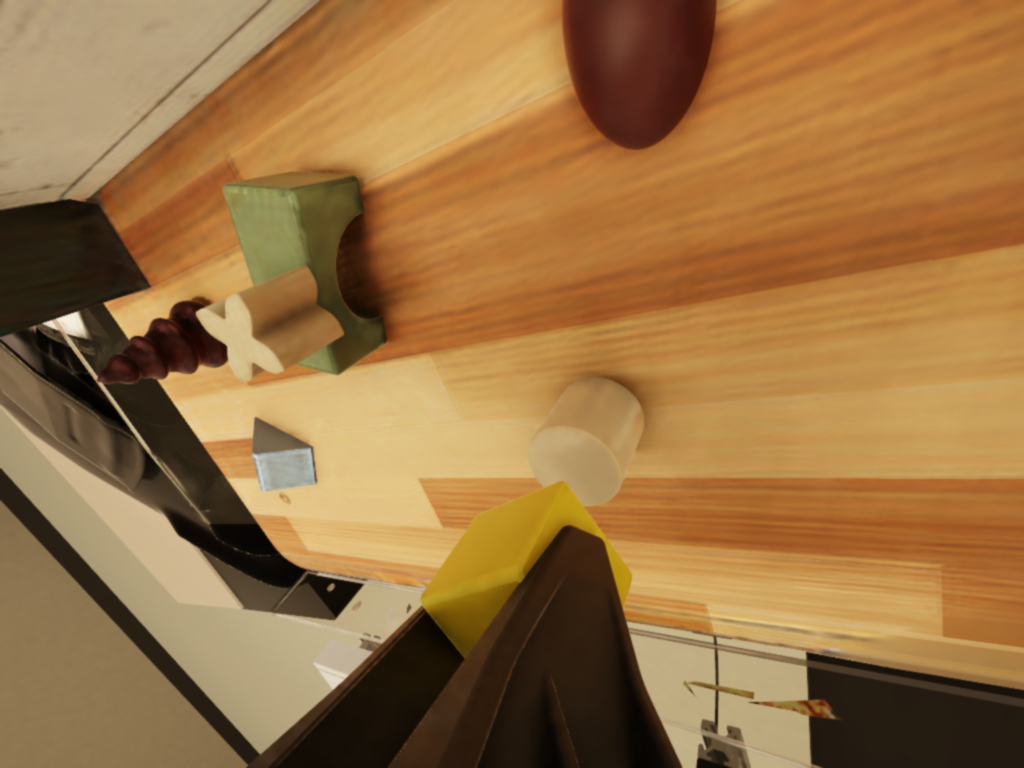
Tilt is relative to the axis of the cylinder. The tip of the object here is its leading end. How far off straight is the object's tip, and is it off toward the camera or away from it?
6°, away from the camera
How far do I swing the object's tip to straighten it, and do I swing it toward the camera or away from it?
6°, toward the camera
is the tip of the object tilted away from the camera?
yes
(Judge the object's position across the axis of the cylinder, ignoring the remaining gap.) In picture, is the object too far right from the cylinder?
Yes
